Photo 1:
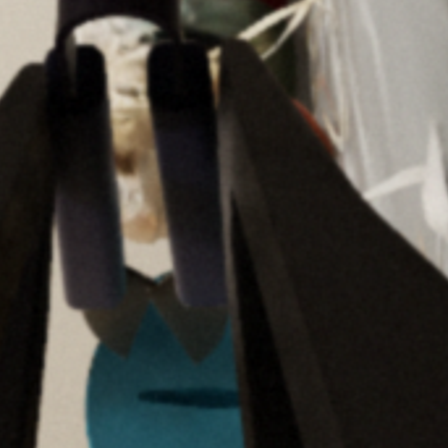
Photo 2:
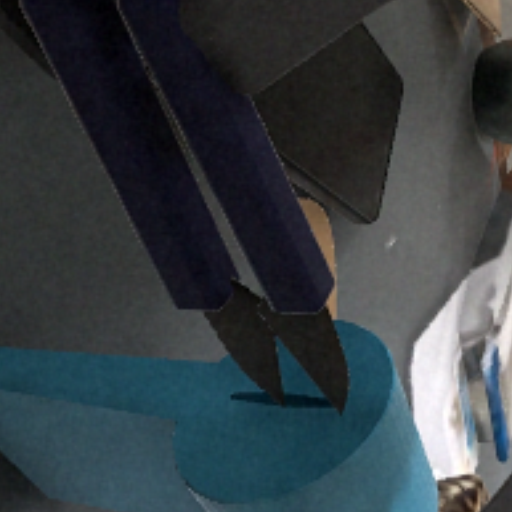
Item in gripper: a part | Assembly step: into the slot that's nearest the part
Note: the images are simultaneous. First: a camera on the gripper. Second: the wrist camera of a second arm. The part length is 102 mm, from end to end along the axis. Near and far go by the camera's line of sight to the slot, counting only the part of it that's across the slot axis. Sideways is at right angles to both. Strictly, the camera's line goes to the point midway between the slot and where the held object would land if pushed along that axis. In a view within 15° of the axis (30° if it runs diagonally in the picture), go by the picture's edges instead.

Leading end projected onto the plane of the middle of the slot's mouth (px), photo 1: (161, 369)
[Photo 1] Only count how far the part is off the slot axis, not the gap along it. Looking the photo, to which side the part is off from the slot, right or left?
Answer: Left
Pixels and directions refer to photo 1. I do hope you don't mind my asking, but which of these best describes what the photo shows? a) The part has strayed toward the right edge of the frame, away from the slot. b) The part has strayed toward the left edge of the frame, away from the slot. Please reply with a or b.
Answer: b
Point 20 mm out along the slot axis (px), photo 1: (209, 351)
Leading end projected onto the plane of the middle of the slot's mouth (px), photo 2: (318, 420)
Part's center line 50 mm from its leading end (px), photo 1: (144, 225)
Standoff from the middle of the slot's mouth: 0.003 m
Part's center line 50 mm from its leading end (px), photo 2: (218, 215)
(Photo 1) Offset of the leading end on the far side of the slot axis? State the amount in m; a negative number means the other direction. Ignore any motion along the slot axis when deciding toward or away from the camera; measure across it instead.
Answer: 0.004
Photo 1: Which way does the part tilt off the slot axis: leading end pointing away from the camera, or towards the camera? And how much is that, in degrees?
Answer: 0 degrees
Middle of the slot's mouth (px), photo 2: (287, 400)
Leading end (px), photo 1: (160, 362)
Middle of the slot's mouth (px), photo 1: (210, 397)
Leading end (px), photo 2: (313, 411)
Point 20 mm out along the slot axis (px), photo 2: (253, 335)
